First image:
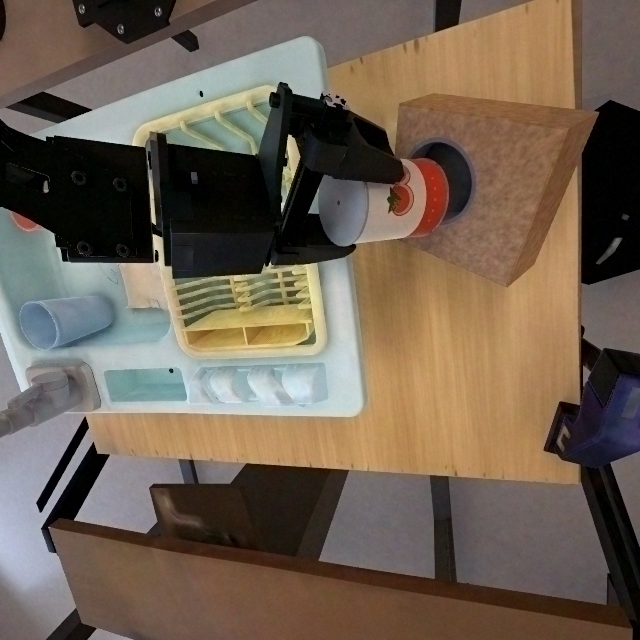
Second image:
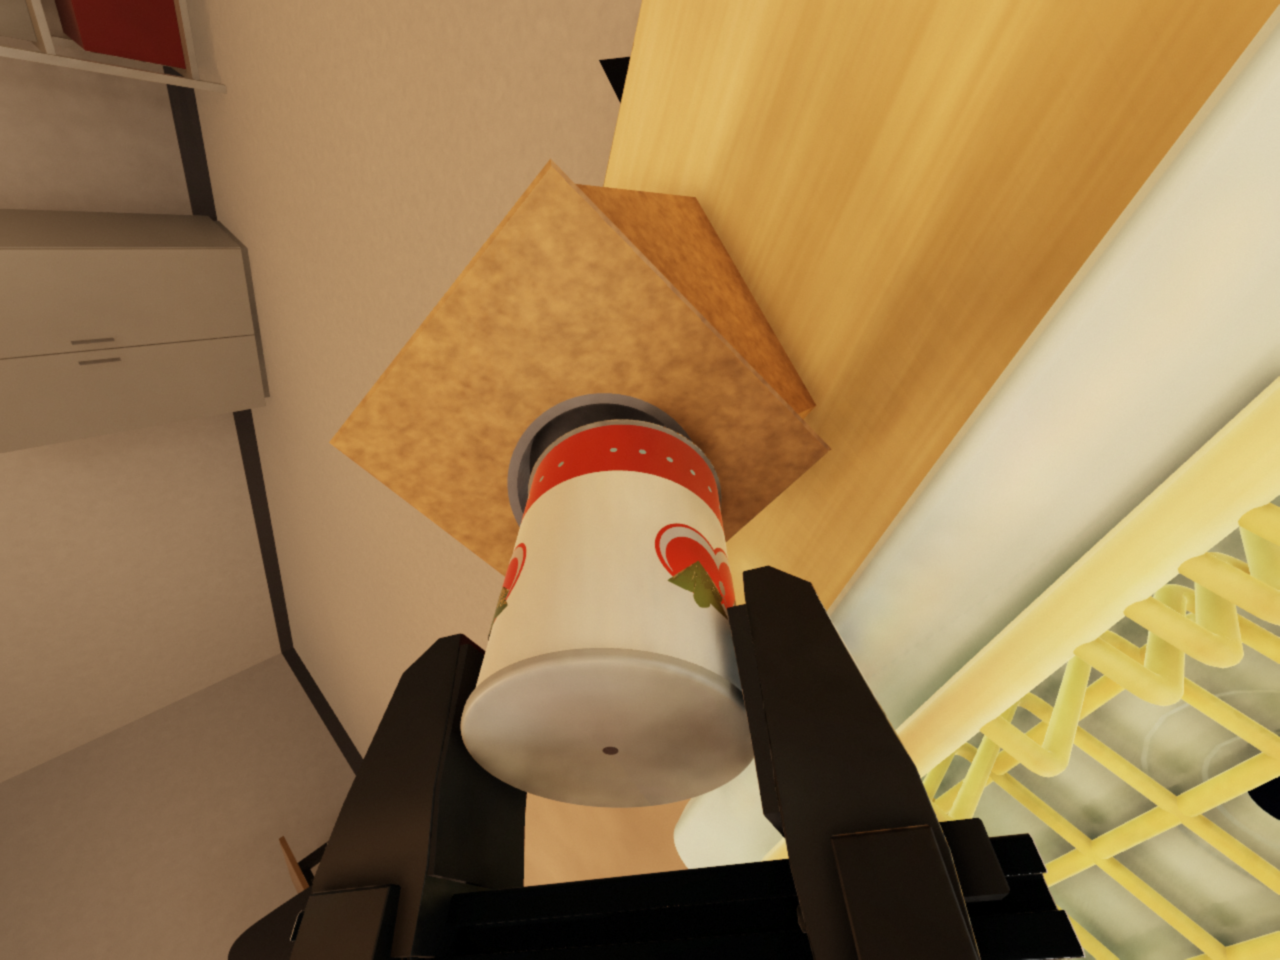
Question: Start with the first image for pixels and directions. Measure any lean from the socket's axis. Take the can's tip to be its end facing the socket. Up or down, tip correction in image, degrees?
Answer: Up 17°
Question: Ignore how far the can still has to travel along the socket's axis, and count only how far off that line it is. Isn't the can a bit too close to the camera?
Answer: No
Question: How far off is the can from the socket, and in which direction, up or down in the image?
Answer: 4 mm down
